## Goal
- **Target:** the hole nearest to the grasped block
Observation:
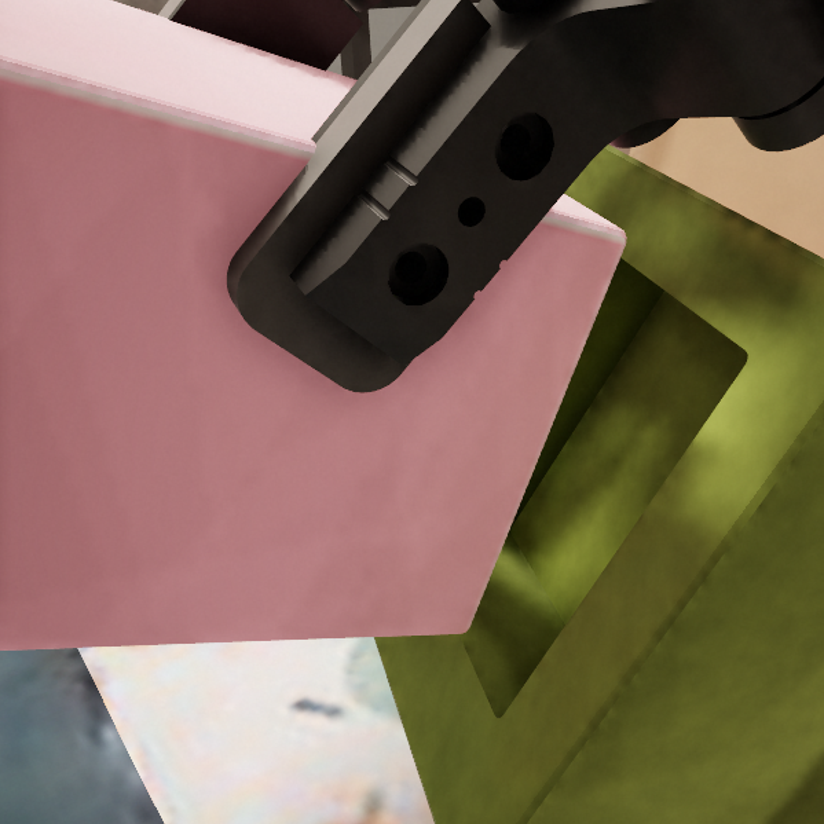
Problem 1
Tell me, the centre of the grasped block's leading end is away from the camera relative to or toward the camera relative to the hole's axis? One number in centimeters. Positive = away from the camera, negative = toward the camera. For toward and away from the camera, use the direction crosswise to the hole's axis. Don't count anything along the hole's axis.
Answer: 0.44
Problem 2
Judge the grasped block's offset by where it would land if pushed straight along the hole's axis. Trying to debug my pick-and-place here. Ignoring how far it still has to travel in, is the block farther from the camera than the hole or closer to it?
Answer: Farther
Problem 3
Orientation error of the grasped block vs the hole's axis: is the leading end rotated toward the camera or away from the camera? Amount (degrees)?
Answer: away, 8 deg
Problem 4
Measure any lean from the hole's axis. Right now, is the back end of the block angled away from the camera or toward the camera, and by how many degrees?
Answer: Toward the camera, 8 degrees
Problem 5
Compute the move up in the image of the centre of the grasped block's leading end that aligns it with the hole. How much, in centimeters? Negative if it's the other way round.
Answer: -0.68
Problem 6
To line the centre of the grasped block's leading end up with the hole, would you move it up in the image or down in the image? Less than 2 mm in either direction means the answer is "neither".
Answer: down
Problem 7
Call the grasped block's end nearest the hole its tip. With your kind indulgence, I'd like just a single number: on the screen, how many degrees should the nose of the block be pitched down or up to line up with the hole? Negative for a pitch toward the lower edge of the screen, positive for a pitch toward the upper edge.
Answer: -15°
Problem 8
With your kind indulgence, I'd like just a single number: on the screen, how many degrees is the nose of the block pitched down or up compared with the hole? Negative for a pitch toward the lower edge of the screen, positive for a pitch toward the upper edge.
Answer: +15°
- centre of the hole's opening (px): (531, 436)
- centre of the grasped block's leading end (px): (437, 346)
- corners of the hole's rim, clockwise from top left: (558, 211), (751, 355), (498, 722), (393, 487)
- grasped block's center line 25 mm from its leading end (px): (289, 324)
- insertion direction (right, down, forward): [0.79, 0.33, 0.52]
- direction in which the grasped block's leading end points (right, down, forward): [0.80, 0.05, 0.60]
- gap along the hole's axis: 2.04 cm
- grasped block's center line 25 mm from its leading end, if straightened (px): (294, 278)
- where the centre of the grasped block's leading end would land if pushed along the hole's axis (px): (536, 394)
